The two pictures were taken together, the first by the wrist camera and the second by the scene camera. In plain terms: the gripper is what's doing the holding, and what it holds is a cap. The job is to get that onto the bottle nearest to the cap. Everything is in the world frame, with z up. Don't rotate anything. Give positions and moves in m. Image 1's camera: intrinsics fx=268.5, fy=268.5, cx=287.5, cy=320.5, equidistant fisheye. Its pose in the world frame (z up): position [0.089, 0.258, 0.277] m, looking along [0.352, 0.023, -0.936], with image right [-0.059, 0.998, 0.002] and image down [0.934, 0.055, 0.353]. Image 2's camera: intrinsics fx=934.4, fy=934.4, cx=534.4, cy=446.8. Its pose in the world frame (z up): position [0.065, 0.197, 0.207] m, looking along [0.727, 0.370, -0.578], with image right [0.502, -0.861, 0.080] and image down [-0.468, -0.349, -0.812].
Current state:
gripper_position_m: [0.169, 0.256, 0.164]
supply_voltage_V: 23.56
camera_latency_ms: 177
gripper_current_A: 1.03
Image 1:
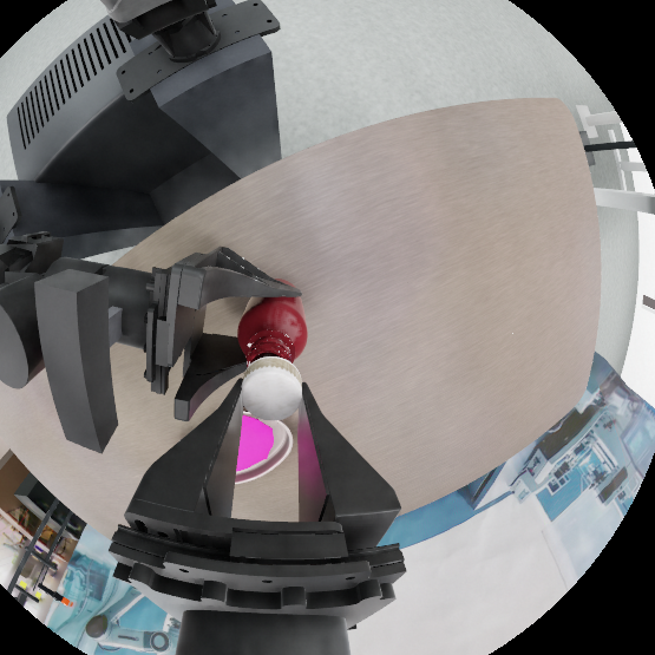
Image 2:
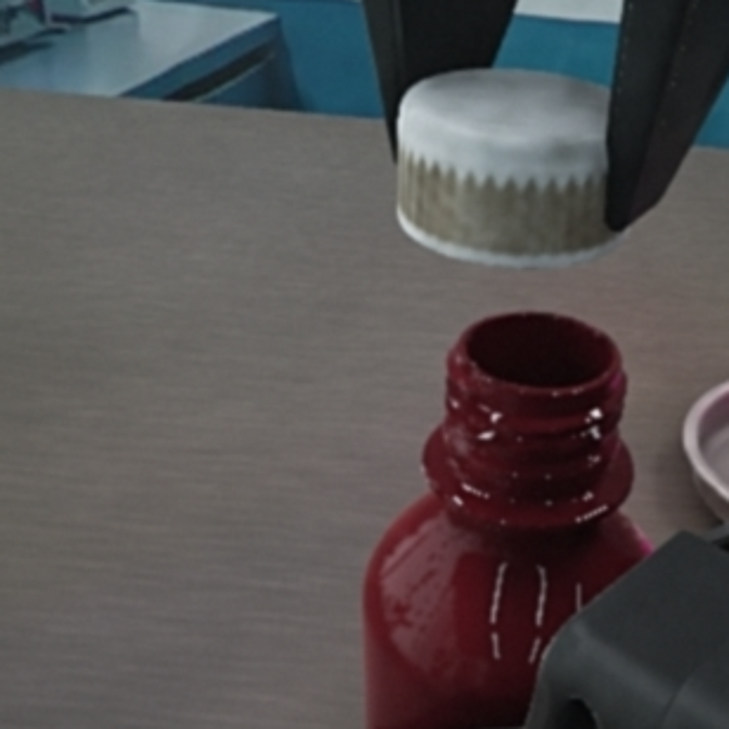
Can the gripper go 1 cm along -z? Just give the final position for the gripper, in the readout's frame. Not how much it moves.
[0.169, 0.256, 0.154]
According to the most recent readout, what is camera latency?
177 ms
